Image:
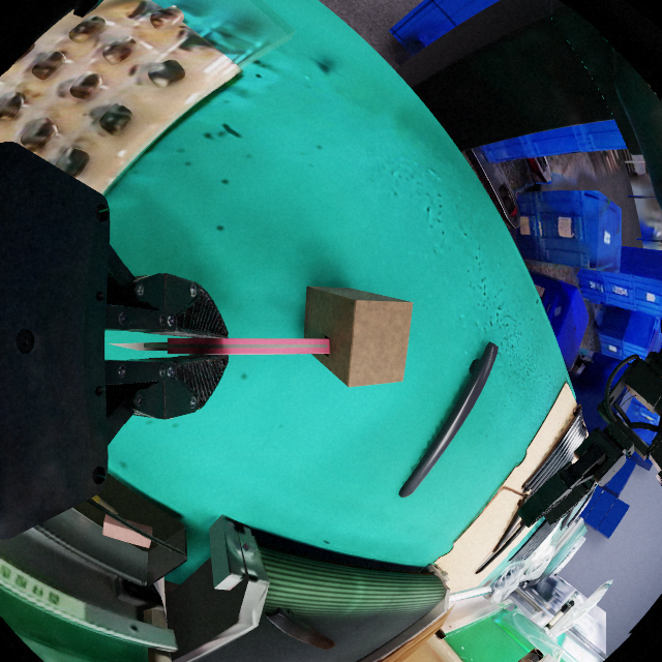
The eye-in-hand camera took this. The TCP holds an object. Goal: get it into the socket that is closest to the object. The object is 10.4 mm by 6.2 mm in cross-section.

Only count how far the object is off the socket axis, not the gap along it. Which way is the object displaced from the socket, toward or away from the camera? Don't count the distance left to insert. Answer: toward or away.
toward
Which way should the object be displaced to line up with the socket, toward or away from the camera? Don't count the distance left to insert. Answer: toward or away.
away
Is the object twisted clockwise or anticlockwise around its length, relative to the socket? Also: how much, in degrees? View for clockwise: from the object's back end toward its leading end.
Hard to tell from this view: probably between 13° anticlockwise and 47° anticlockwise. A closer look or another angle would help.
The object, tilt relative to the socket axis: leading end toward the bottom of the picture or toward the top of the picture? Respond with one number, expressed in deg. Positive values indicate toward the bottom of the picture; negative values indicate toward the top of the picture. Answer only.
1
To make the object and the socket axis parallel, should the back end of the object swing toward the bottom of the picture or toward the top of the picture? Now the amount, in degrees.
Down, 1°
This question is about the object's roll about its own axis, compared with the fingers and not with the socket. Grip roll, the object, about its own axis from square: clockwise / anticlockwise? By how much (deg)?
Unclear from this view: probably between 27° clockwise and 7° anticlockwise. I'd look again from closer, or from another side.
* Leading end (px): (328, 346)
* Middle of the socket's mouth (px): (326, 346)
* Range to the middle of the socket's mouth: 22.7 cm
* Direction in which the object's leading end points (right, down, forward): [0.93, 0.01, 0.37]
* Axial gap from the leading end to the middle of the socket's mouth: 0.9 mm
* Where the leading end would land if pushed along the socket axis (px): (329, 346)
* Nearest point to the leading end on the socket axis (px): (325, 346)
